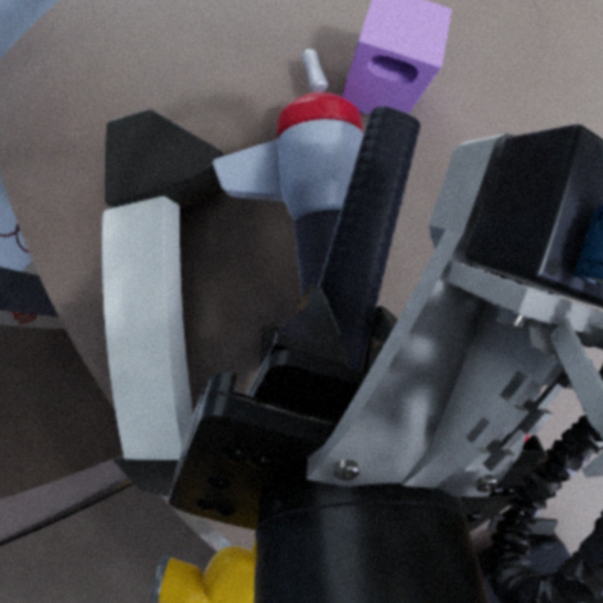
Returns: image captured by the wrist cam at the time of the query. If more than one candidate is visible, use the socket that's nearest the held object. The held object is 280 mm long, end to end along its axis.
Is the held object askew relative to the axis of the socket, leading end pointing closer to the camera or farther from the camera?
Farther
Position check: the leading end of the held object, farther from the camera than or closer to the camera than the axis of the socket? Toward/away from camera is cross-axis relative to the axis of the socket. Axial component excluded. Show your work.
Leading end at (395, 119), socket at (392, 69)
Gap along the axis ≈ 36.8 mm
Pushed straight in, it lands at (407, 65)
Its miss has a component of 7.3 px closer to the camera
Scale that way ≈ 0.88 px/mm
Offset = 7.3 / 0.88 = 8.3 mm
So: Closer
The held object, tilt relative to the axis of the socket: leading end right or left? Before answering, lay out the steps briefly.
Leading end at (395, 119)
50 mm back along its center line: (373, 198)
If it were straight, that would be at (375, 204)
The difference has a component of 3.1 px left
At about 1.97 px/mm, that's 3.1 / 1.97 = 1.6 mm
Its back end leans asin(1.6 / 50) = 2° that way, so its leading end points right
So: Right
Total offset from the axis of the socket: 11.6 mm
